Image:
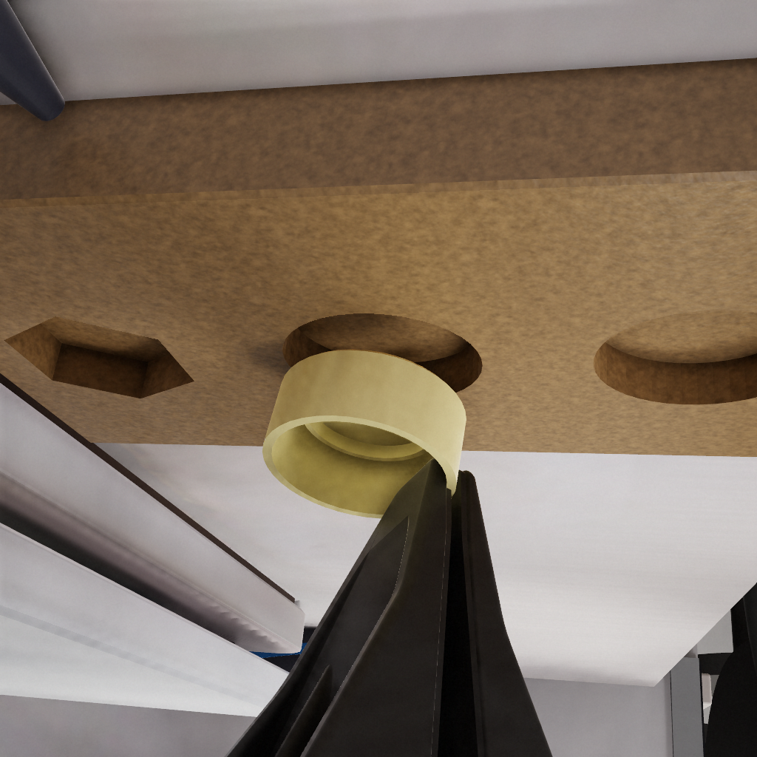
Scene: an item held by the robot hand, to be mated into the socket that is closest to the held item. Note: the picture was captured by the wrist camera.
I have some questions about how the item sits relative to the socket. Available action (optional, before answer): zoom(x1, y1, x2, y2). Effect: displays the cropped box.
zoom(180, 210, 570, 600)
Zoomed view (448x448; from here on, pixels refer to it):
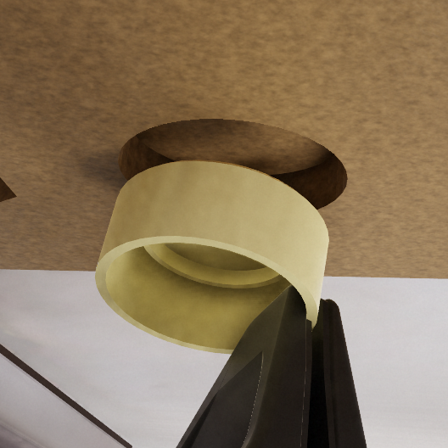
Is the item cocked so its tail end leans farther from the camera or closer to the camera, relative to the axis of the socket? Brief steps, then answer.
If it were straight, the item would be seen about 67° from end-on
It's seen about 57° from end-on
Its tail end leans 67 - 57 = 10° closer to the camera, so its leading end points farther from the camera
Answer: closer
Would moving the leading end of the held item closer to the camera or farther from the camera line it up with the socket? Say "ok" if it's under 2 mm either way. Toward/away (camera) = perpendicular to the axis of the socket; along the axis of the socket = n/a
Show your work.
Leading end at (222, 222), socket at (232, 174)
Gap along the axis ≈ 6.2 mm
Pushed straight in, it lands at (226, 183)
Its miss has a component of 9.9 px farther from the camera
Scale that way ≈ 2.91 px/mm
Offset = 9.9 / 2.91 = 3.4 mm
Answer: closer
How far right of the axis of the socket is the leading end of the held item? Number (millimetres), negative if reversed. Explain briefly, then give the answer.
Leading end at (222, 222), socket at (232, 174)
Gap along the axis ≈ 6.2 mm
Pushed straight in, it lands at (226, 183)
Its miss has a component of 4.8 px left
Scale that way ≈ 6.9 px/mm
Offset = 4.8 / 6.9 = 0.7 mm
Answer: -0.7
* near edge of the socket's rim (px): (237, 120)
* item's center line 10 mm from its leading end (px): (209, 281)
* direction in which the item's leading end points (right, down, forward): [0.18, -0.80, 0.57]
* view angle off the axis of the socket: 65°
